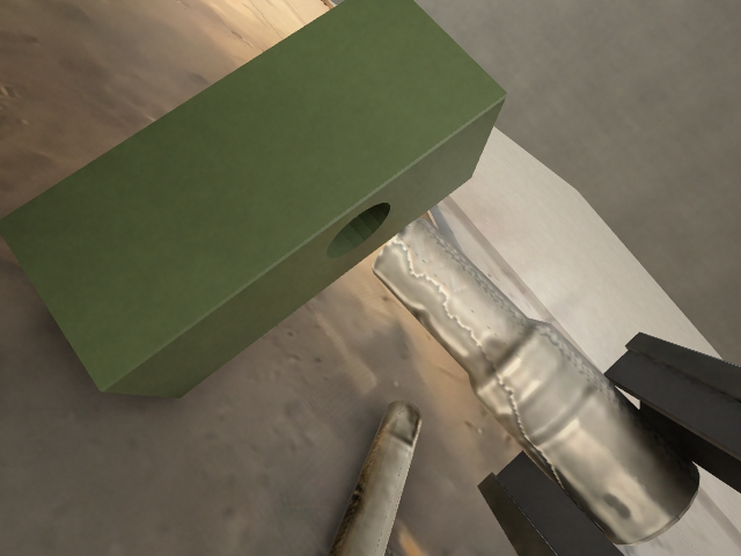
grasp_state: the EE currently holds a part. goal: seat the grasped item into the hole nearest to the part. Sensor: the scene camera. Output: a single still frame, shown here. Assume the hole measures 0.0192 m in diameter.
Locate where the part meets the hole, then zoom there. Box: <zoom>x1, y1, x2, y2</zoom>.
<zoom>230, 120, 600, 490</zoom>
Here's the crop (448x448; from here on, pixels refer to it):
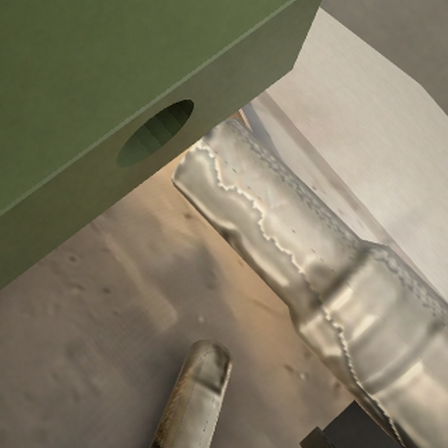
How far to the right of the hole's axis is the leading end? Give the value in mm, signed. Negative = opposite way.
5.2
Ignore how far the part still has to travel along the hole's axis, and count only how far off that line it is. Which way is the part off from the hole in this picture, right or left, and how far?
Right, 5.2 mm
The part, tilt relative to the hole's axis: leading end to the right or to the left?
left
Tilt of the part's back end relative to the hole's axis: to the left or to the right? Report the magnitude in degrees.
4° right
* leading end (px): (204, 149)
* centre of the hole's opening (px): (155, 134)
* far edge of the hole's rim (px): (165, 144)
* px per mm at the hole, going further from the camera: 1.5
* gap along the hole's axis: 8.5 mm
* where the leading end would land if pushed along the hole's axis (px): (176, 117)
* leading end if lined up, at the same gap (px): (183, 166)
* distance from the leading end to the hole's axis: 5.2 mm
